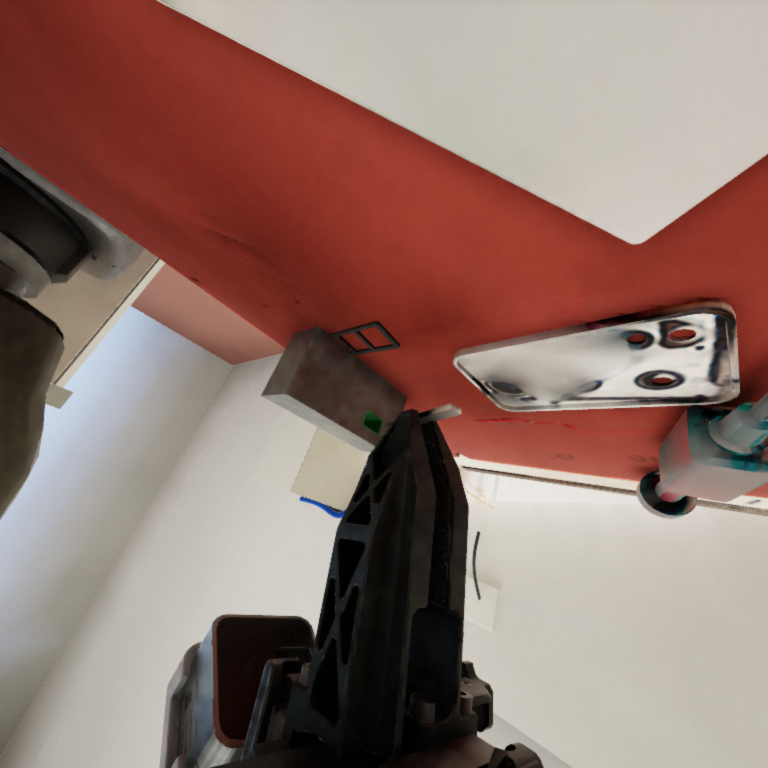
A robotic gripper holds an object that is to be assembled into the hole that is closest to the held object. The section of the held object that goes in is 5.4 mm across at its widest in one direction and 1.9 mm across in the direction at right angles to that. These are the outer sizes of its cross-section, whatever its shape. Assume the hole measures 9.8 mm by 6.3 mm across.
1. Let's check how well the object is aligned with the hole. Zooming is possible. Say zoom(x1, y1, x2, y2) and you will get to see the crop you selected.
zoom(330, 350, 500, 520)
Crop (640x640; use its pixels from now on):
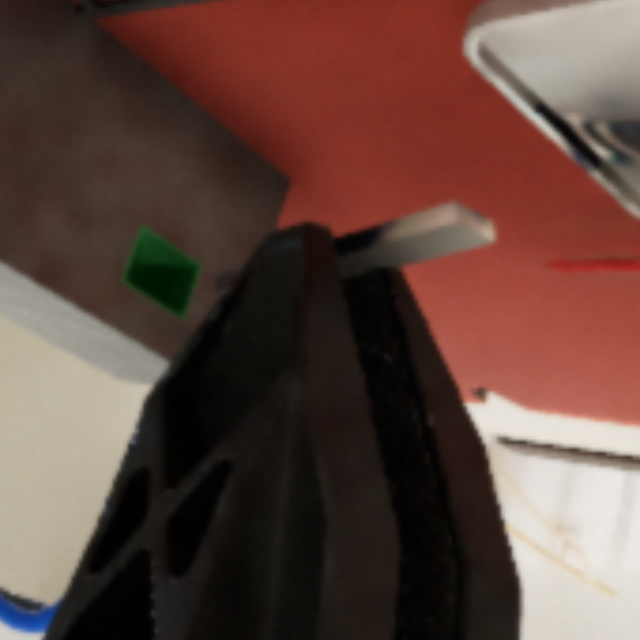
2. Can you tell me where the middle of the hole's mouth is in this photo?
[163, 273]
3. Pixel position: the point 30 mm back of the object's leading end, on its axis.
[469, 226]
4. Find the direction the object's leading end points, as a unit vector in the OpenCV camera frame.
[-0.67, 0.29, 0.68]
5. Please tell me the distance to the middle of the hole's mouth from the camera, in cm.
13.3 cm
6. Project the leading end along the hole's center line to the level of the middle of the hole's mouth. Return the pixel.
[138, 288]
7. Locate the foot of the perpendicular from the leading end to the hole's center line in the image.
[249, 276]
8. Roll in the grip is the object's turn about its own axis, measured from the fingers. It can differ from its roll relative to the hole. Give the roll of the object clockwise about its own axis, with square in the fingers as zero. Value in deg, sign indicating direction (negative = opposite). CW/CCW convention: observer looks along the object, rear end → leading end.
-6
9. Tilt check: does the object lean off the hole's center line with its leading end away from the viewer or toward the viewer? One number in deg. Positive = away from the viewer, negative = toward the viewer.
3
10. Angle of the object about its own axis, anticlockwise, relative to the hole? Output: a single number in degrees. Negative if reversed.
9
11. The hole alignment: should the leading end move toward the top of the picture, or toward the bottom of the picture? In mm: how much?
up, 1.9 mm
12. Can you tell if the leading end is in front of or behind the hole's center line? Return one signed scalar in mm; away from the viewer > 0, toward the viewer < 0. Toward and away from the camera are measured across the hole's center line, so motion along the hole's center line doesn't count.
-3.6
